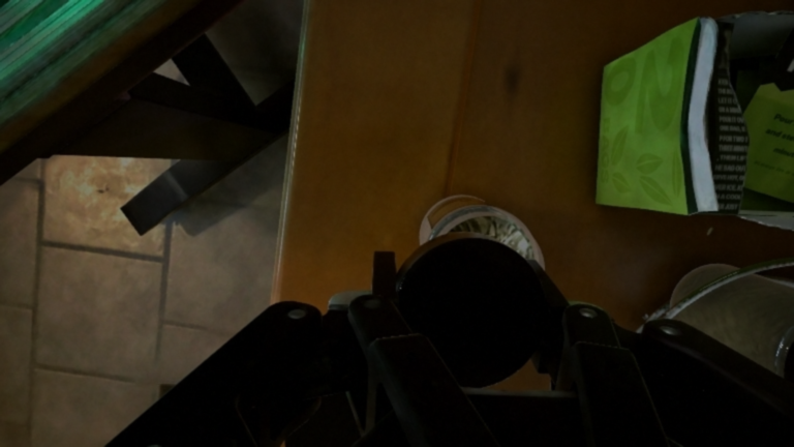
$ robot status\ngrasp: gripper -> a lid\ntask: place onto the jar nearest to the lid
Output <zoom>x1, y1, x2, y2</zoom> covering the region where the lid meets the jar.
<zoom>330, 200, 570, 440</zoom>
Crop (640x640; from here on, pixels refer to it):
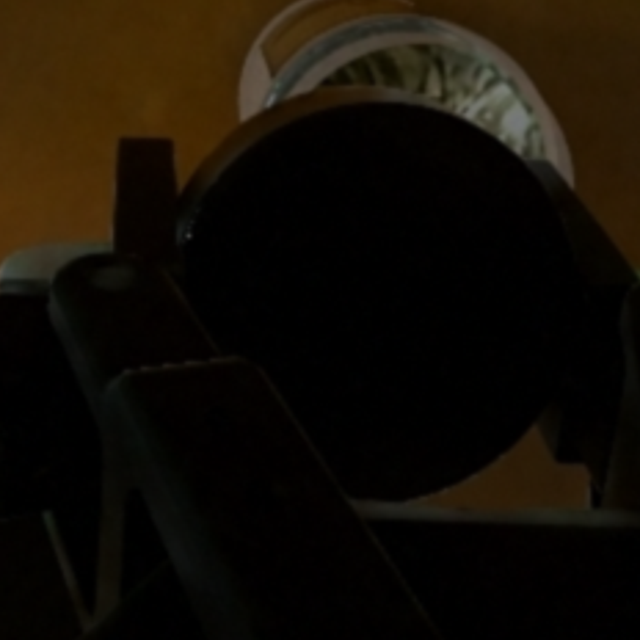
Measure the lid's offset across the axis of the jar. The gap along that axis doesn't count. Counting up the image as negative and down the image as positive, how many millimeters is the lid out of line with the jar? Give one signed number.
+5 mm
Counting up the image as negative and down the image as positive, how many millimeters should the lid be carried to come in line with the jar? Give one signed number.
-5 mm
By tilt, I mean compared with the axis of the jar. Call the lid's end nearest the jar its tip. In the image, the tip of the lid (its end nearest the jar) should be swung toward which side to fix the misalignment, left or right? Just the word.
right
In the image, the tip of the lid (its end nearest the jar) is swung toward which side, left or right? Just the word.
left
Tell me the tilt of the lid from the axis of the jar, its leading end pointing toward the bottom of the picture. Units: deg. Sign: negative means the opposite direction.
-1
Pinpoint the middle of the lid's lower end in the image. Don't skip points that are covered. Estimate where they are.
[352, 276]
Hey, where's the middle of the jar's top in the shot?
[407, 177]
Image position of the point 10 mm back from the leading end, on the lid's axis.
[371, 303]
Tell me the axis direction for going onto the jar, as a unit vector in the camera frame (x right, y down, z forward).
[0.02, -0.12, 0.99]
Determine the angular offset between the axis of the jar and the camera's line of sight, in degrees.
14 degrees
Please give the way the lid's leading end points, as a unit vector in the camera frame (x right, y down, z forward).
[-0.07, -0.13, 0.99]
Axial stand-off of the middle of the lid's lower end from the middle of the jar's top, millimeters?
Can't tell exactly from nearly end-on: about 28 to 48 mm. A side view would settle it.
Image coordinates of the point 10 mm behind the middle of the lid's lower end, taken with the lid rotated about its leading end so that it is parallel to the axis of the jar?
[362, 302]
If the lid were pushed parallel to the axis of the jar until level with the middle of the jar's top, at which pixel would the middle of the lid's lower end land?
[327, 212]
